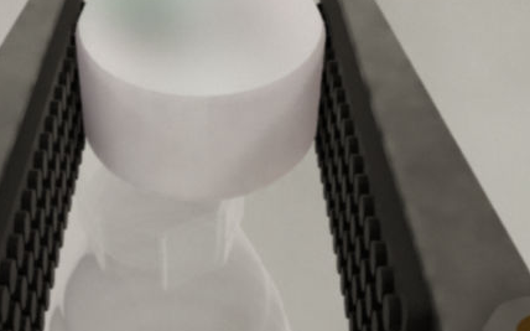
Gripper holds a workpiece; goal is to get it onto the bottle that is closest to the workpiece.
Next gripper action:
Tilt the workpiece's upper end 10.5° toward the camera, pivoting on its bottom. Move the workpiece 6.3 mm left and 4.9 mm away from the camera. Then guide it straight on.
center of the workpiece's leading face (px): (199, 125)
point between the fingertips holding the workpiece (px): (200, 53)
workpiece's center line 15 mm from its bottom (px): (199, 40)
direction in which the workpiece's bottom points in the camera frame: [0.03, 0.79, 0.62]

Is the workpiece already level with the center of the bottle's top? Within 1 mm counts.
no
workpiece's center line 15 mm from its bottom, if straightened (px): (200, 54)
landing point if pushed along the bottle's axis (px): (198, 190)
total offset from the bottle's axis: 8.0 mm
